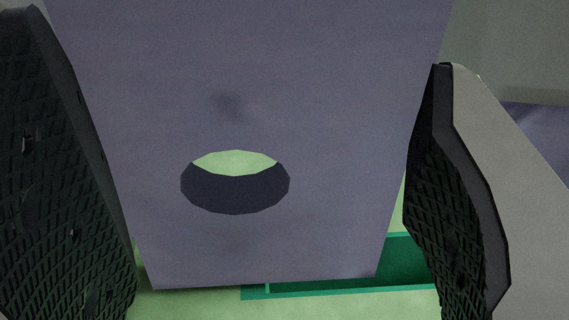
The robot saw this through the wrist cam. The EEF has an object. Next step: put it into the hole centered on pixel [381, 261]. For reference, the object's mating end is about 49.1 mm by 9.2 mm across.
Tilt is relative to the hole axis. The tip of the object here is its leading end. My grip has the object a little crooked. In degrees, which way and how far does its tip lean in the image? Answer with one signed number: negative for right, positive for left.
2°
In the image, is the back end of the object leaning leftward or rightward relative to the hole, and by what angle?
Rightward, 2°
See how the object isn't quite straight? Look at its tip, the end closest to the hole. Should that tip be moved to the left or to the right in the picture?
Right
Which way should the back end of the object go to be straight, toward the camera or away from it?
Away from the camera, by 7°.
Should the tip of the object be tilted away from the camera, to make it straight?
No
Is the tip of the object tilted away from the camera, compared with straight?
Yes
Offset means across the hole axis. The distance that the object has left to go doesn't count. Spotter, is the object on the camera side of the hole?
Yes
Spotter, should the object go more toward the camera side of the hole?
No
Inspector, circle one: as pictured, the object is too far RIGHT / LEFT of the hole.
Left
